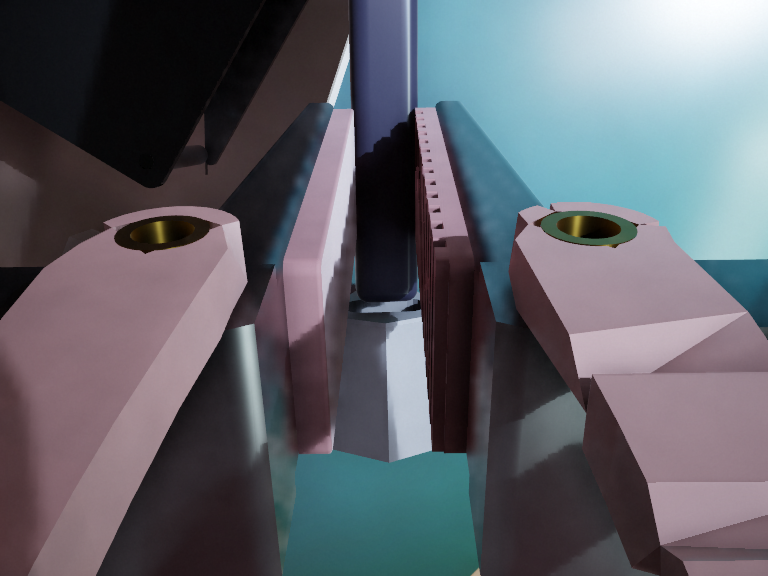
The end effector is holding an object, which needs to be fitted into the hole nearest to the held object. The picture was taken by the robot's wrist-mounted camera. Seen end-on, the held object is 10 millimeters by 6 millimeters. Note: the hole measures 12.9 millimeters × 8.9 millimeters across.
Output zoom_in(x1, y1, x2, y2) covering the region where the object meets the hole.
zoom_in(270, 110, 510, 350)
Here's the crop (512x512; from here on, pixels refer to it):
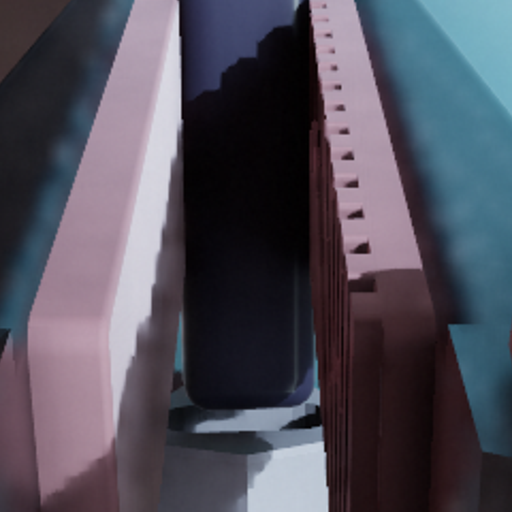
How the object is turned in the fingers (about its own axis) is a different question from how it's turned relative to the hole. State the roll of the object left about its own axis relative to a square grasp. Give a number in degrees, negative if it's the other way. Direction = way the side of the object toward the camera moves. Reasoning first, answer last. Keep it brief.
Across its leading end, its midline runs from (185, 407) to (311, 401)
Square in the fingers, that would run from (185, 404) to (312, 403)
So it's rolled about 7° right
So: -7
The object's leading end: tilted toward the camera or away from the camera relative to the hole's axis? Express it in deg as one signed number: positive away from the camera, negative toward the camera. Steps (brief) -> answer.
If it were straight, the object would be seen about 77° from end-on
It's seen about 72° from end-on
Its tail end leans 77 - 72 = 5° toward the camera, so its leading end points away from the camera
So: 5
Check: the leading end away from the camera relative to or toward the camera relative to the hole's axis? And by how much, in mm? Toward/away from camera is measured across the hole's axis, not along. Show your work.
Leading end at (248, 404), hole at (245, 416)
Gap along the axis ≈ 1.6 mm
Pushed straight in, it lands at (249, 424)
Its miss has a component of 7.3 px toward the camera
Scale that way ≈ 3.12 px/mm
Offset = 7.3 / 3.12 = 2.3 mm
So: 2.3 mm toward
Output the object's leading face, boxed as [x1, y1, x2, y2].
[184, 391, 313, 417]
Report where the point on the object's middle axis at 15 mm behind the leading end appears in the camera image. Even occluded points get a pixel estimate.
(246, 211)
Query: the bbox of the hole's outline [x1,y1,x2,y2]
[162, 402, 328, 432]
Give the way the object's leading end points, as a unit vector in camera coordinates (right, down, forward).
[0.01, 0.96, 0.29]
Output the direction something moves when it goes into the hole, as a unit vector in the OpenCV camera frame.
[0.02, 0.98, 0.22]
